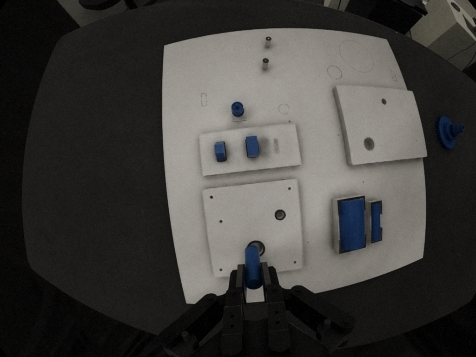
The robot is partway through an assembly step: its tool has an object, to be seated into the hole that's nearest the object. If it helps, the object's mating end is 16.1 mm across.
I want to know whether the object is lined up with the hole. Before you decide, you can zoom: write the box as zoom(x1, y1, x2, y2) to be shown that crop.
zoom(200, 210, 300, 310)
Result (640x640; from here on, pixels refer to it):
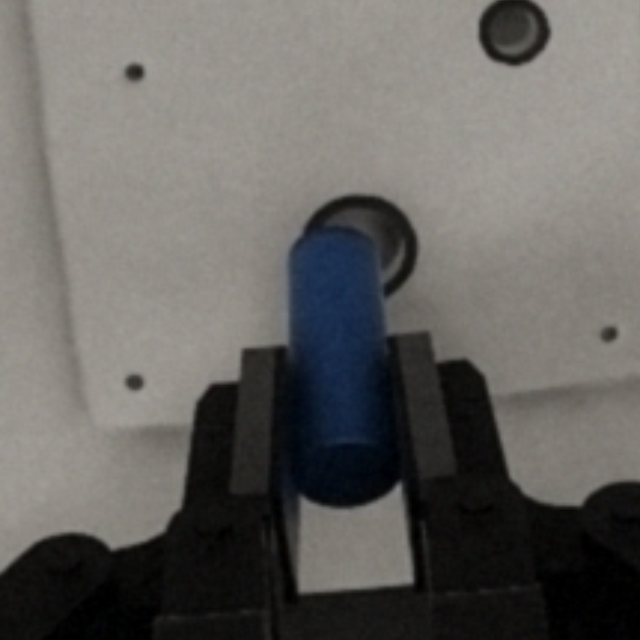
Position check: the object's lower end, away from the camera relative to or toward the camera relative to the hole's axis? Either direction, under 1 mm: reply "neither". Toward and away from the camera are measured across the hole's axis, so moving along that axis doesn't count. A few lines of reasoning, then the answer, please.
Leading end at (332, 259), hole at (358, 250)
Gap along the axis ≈ 12.3 mm
Pushed straight in, it lands at (332, 237)
Its miss has a component of 14.5 px toward the camera
Scale that way ≈ 5.08 px/mm
Offset = 14.5 / 5.08 = 2.9 mm
So: Toward
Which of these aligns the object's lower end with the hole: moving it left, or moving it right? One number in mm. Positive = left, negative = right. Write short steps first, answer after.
Leading end at (332, 259), hole at (358, 250)
Gap along the axis ≈ 12.3 mm
Pushed straight in, it lands at (332, 237)
Its miss has a component of 25.6 px left
Scale that way ≈ 5.47 px/mm
Offset = 25.6 / 5.47 = 4.7 mm
So: -4.7
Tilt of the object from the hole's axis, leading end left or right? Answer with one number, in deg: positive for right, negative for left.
-1
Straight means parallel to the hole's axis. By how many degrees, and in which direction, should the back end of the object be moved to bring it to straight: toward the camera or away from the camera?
21°, toward the camera
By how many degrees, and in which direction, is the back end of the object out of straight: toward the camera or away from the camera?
21°, away from the camera
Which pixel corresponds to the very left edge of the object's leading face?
(286, 262)
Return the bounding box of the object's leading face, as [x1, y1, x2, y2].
[286, 224, 378, 292]
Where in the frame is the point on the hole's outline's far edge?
(360, 292)
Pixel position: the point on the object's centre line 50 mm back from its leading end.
(348, 474)
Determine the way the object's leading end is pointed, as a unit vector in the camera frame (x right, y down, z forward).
[0.01, -0.33, 0.94]
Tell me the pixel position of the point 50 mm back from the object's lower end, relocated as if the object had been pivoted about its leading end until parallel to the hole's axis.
(334, 375)
